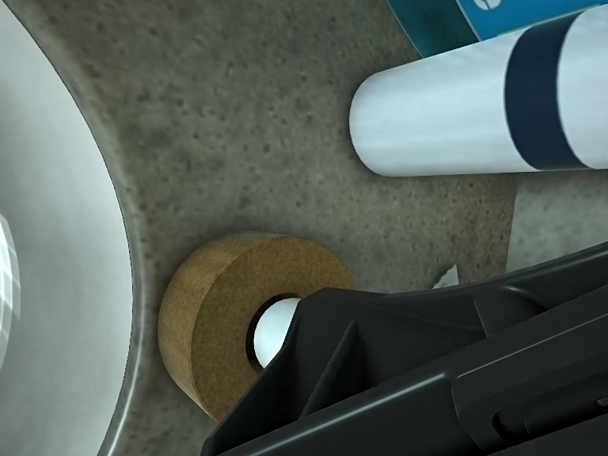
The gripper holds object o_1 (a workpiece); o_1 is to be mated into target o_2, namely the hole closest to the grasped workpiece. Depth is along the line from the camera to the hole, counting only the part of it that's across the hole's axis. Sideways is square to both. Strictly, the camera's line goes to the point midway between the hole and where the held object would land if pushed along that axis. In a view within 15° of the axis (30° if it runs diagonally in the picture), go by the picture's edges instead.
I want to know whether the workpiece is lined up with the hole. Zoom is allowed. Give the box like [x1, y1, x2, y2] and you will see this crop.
[190, 280, 340, 430]
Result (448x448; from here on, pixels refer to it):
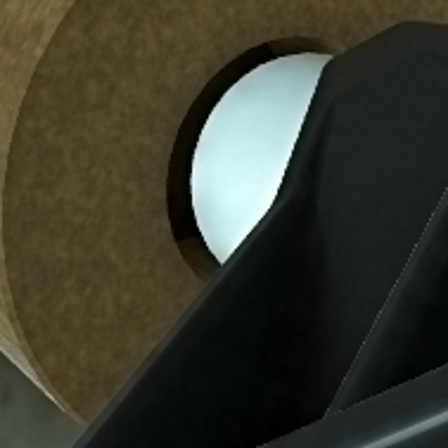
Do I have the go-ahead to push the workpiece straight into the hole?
Not yet. Tilt the workpiece's back end 4.2° away from the camera, pivoting on its leading end. Then slide it straight in.
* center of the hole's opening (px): x=286, y=170
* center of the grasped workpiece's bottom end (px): x=291, y=167
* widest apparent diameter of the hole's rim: 275 px
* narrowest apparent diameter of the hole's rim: 219 px
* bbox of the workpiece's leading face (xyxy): [186, 53, 388, 283]
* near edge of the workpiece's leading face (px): x=198, y=124
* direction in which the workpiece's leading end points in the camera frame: [-0.51, -0.02, 0.86]
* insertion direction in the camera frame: [-0.56, -0.06, 0.83]
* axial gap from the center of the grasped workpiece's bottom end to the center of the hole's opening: 2 mm
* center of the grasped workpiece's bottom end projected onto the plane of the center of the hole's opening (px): x=285, y=164
